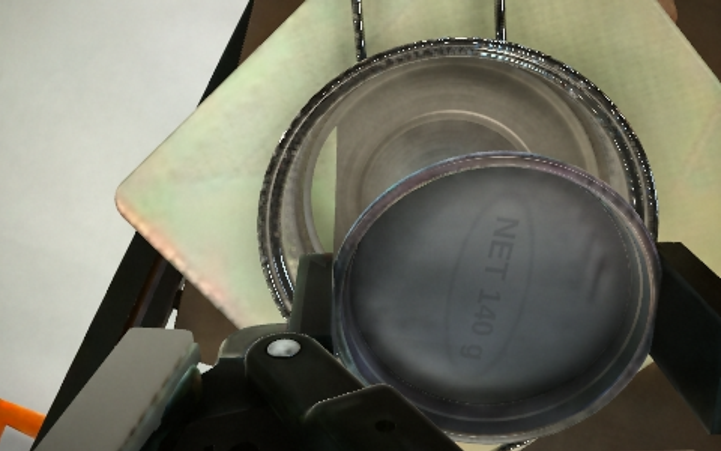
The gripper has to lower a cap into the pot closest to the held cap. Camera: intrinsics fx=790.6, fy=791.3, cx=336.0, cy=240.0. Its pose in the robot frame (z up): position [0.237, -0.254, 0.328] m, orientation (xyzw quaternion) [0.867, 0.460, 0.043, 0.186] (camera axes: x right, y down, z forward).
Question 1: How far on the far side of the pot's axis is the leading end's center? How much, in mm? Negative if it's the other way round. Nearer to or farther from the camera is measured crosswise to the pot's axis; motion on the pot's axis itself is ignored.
-0.5

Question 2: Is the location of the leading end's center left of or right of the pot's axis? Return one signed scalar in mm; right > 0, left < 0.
6.4

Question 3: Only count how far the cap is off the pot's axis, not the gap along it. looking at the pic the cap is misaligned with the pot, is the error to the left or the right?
to the right

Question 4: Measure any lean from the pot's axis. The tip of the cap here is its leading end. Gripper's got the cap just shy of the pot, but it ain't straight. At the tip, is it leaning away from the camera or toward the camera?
Toward

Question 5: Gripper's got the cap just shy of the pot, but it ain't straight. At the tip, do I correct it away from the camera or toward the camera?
Away

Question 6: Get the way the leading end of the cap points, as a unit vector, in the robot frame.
[-0.07, 0.01, -1.00]

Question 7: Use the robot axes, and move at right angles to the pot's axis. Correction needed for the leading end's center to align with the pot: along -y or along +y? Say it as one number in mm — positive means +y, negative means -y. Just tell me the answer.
-6.0

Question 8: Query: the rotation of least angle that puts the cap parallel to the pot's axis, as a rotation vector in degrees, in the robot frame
[0, -4, 0]

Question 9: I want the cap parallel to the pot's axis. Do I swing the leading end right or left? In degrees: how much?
1° right
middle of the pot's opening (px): [451, 239]
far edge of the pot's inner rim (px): [477, 402]
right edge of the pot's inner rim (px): [651, 210]
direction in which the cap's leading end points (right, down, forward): [0.07, -0.42, 0.91]
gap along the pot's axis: 33.9 mm
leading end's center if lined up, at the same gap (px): [458, 297]
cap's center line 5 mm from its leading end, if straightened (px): [490, 301]
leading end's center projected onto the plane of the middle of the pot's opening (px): [477, 234]
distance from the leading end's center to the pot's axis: 6.4 mm
